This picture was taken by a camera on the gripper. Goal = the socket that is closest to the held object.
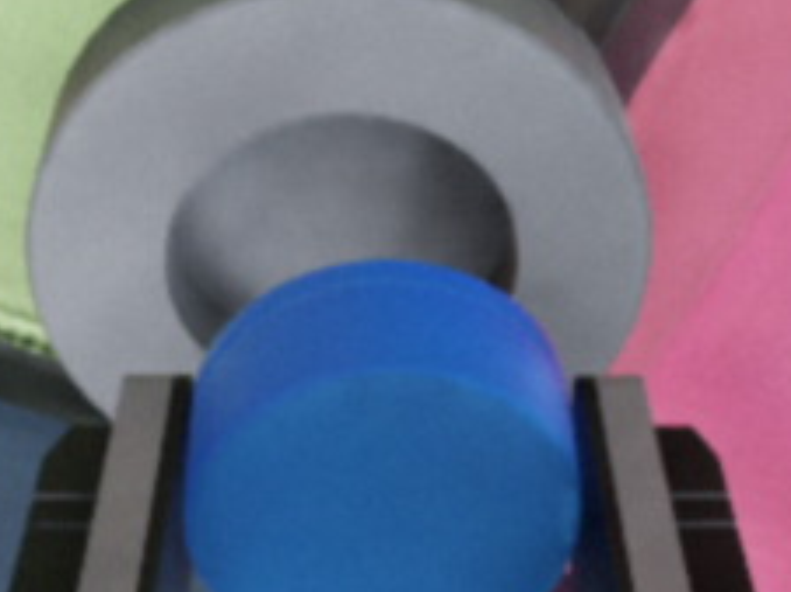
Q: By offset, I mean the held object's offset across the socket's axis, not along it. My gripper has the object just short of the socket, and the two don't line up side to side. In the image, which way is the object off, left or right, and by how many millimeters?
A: Right, 4 mm

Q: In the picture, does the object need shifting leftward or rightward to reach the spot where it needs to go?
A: It needs shifting leftward.

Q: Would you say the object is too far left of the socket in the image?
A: No

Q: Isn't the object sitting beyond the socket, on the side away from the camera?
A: No

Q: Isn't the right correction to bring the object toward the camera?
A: No

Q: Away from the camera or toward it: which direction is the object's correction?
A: Away from the camera.
